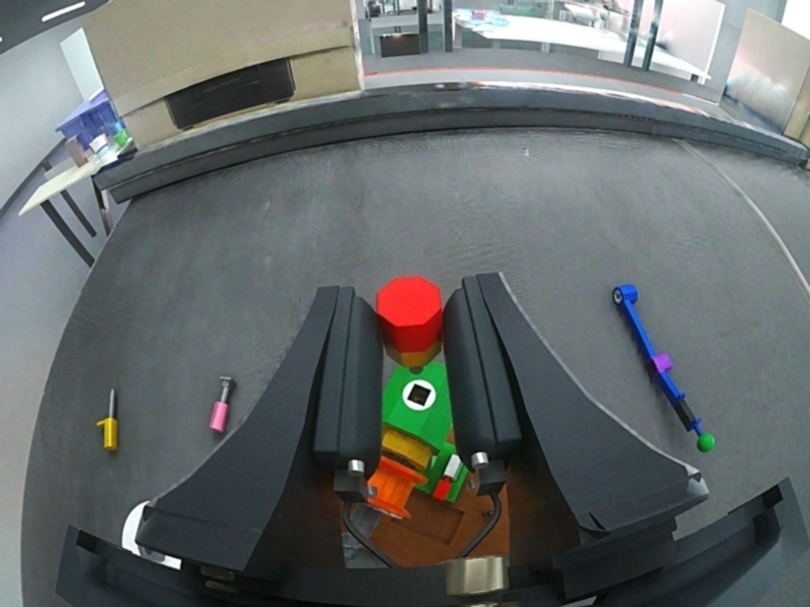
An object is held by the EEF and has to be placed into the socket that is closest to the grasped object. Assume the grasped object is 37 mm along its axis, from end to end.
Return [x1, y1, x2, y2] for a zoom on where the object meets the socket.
[340, 290, 470, 420]
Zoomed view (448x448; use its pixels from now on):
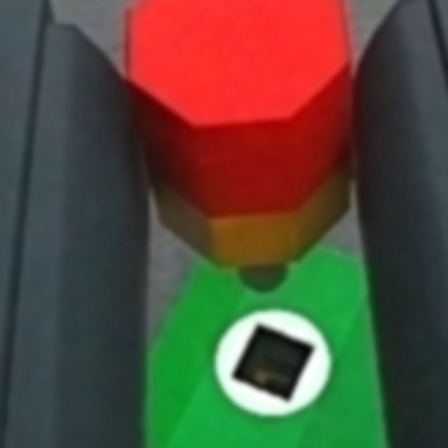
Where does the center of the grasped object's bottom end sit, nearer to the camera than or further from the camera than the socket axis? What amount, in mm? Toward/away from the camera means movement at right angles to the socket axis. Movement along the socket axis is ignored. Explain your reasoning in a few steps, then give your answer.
Bottom at [264, 278], socket at [273, 361]
Gap along the axis ≈ 24.9 mm
Pushed straight in, it lands at [270, 368]
Its miss has a component of 6.2 px nearer to the camera
Scale that way ≈ 8.05 px/mm
Offset = 6.2 / 8.05 = 0.8 mm
Answer: Nearer, 0.8 mm
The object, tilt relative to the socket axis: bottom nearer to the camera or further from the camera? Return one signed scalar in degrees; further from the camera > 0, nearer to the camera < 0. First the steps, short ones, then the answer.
Bottom at [264, 278]
30 mm back along its center line: [243, 91]
If it were straight, that would be at [251, 111]
The difference has a component of 21.2 px further from the camera
At about 11.04 px/mm, that's 21.2 / 11.04 = 1.9 mm
Its upper end leans asin(1.9 / 30) = 4° that way, so its bottom points nearer to the camera
Answer: -4
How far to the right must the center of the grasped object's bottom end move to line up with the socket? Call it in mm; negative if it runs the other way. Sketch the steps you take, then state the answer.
Bottom at [264, 278], socket at [273, 361]
Gap along the axis ≈ 24.9 mm
Pushed straight in, it lands at [270, 368]
Its miss has a component of 2.7 px to the left
Scale that way ≈ 8.71 px/mm
Offset = 2.7 / 8.71 = 0.3 mm
Answer: +0.3
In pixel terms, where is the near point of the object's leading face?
[265, 299]
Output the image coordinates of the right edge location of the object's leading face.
[287, 276]
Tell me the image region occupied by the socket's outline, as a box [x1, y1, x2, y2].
[234, 326, 311, 397]
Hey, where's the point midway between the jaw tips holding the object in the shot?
[243, 69]
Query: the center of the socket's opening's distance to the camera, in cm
14.1 cm
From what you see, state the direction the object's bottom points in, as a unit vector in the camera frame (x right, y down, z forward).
[0.08, 0.63, 0.77]
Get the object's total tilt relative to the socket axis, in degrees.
4 degrees
